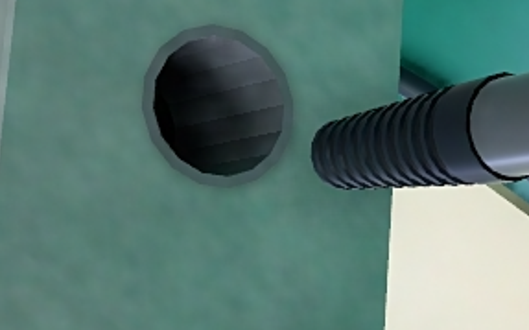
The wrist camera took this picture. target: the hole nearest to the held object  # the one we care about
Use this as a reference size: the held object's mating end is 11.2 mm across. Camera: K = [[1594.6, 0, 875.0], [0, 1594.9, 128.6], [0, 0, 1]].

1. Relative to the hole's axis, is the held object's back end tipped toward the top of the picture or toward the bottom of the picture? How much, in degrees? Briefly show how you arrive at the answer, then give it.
Leading end at [337, 155]
30 mm back along its center line: [503, 128]
If it were straight, that would be at [504, 124]
The difference has a component of 3.1 px toward the bottom of the picture
At about 9.22 px/mm, that's 3.1 / 9.22 = 0.3 mm
Its back end leans asin(0.3 / 30) = 1° that way, so its leading end points toward the top of the picture
=> down, 1°
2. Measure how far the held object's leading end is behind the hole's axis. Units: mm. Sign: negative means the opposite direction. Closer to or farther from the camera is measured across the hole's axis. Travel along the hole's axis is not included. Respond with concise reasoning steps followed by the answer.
Leading end at [337, 155], hole at [220, 106]
Gap along the axis ≈ 14.2 mm
Pushed straight in, it lands at [269, 168]
Its miss has a component of 32.6 px away from the viewer
Scale that way ≈ 7.29 px/mm
Offset = 32.6 / 7.29 = 4.5 mm
=> 4.5
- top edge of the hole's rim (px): [204, 36]
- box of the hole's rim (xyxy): [153, 37, 283, 175]
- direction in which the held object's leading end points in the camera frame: [-0.80, 0.11, 0.59]
